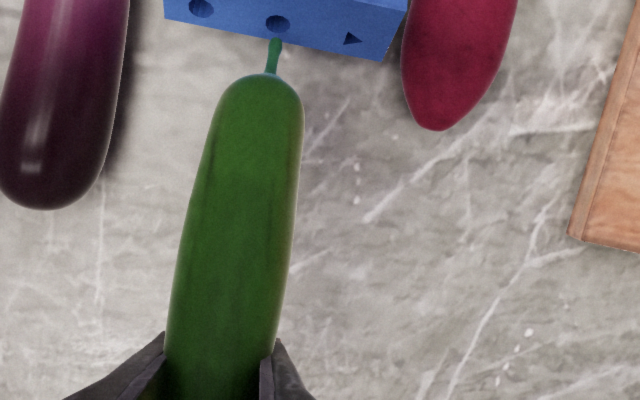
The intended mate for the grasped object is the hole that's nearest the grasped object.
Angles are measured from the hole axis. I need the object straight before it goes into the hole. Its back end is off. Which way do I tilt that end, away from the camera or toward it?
Away from the camera.
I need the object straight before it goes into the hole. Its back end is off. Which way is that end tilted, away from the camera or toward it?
Toward the camera.
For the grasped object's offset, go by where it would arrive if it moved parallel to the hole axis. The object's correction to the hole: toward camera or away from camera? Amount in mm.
Toward camera, 4.9 mm.
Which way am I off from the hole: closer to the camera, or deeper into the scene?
Deeper into the scene.
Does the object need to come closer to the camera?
Yes.
